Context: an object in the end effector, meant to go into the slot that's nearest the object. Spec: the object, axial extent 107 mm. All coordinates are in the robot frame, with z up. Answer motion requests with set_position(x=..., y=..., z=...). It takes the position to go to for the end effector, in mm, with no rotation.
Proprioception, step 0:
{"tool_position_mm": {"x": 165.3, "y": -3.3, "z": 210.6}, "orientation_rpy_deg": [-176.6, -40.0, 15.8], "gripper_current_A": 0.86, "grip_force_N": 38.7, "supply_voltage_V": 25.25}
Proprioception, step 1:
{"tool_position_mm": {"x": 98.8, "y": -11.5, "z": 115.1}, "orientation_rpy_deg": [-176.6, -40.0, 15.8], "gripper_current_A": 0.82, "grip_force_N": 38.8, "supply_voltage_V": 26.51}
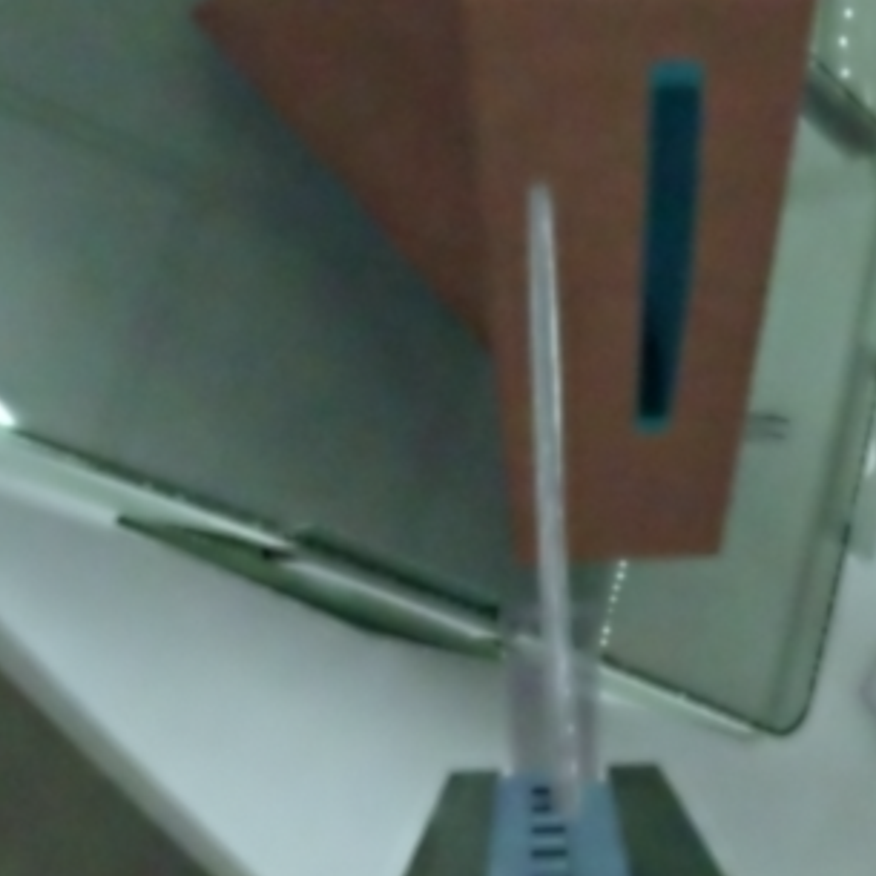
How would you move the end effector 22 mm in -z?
set_position(x=98.8, y=-11.5, z=93.1)
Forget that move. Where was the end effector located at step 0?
{"x": 165.3, "y": -3.3, "z": 210.6}
